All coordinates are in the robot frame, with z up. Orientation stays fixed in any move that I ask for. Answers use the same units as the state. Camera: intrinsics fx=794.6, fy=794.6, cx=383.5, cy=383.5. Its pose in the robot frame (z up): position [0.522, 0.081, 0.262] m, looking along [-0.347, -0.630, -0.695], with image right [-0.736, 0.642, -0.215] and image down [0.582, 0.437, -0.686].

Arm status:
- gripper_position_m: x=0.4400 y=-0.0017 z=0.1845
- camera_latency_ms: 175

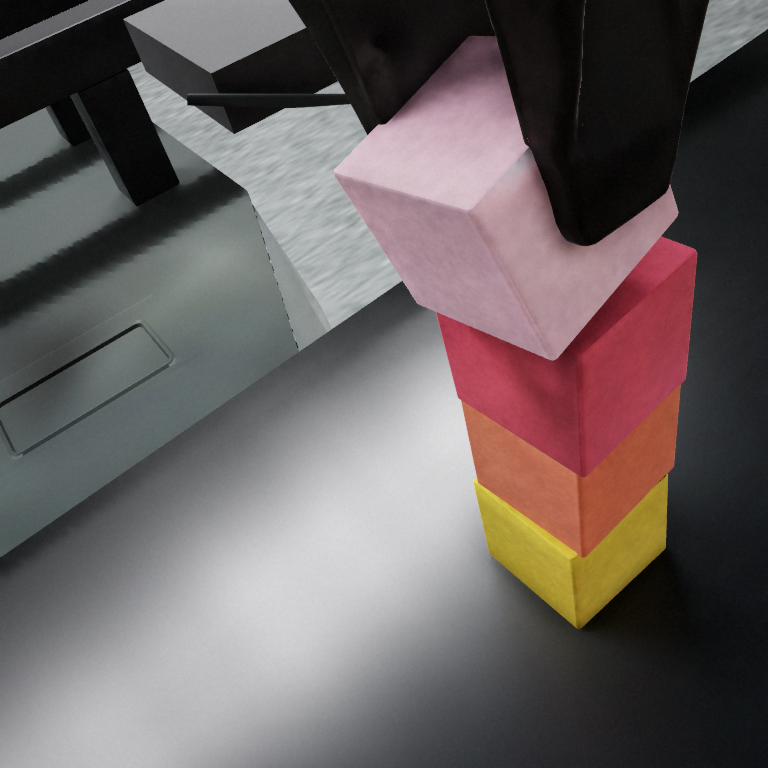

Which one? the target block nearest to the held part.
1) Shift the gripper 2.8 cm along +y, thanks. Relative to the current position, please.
x=0.0000 y=0.0280 z=0.0000
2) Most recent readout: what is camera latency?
175 ms
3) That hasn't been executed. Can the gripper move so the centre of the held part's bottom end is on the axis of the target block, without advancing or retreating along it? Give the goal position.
x=0.4329 y=-0.0040 z=0.1845
